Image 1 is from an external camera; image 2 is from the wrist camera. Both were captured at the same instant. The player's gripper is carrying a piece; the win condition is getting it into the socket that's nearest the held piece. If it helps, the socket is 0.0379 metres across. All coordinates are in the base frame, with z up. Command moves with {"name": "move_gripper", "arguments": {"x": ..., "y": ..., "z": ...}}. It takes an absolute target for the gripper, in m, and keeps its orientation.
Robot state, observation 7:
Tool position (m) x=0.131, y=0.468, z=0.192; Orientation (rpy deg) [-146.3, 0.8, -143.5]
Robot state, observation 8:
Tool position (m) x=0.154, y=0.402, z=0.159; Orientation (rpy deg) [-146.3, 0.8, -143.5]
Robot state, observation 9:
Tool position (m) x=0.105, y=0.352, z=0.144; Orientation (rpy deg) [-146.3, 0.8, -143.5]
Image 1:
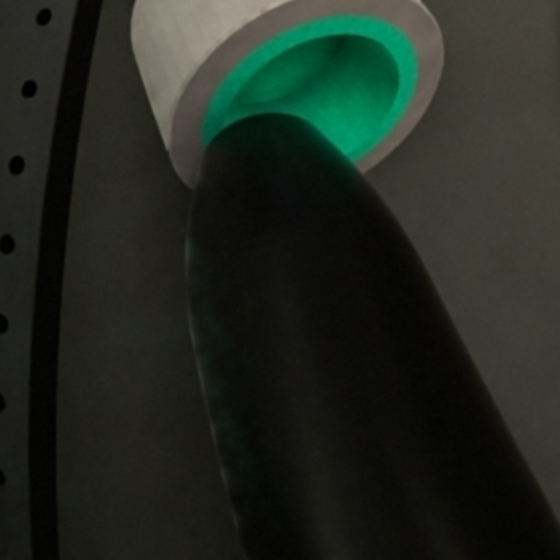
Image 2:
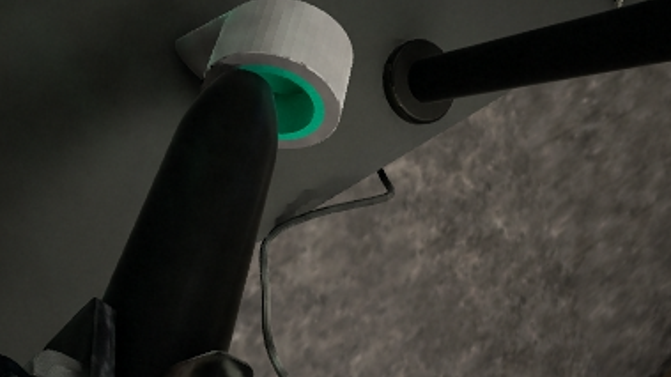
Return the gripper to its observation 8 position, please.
{"name": "move_gripper", "arguments": {"x": 0.154, "y": 0.402, "z": 0.159}}
